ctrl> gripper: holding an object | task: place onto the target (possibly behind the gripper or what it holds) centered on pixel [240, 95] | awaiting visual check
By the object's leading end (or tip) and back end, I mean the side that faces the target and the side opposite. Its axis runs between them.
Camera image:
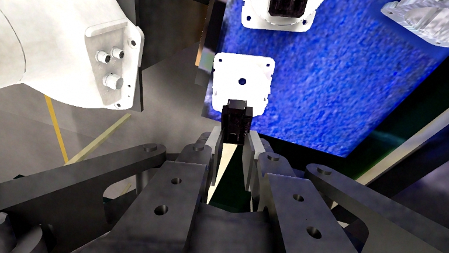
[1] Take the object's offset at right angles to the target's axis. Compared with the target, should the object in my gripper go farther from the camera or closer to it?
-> It should go closer to the camera.

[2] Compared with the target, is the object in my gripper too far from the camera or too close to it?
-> It's too far from the camera.

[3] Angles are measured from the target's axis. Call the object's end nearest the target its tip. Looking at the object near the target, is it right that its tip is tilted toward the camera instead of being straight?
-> Yes

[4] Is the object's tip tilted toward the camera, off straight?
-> Yes.

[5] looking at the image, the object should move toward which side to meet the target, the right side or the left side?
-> the right side

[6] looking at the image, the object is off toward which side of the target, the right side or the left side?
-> the left side
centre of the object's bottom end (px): [236, 120]
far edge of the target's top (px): [239, 120]
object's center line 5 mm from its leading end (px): [235, 125]
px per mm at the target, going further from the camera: 1.3
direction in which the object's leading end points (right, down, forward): [0.12, -0.76, 0.64]
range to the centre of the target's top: 11.8 cm
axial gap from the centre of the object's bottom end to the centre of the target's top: 20 mm
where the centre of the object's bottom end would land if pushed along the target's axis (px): [237, 105]
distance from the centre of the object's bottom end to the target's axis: 9 mm
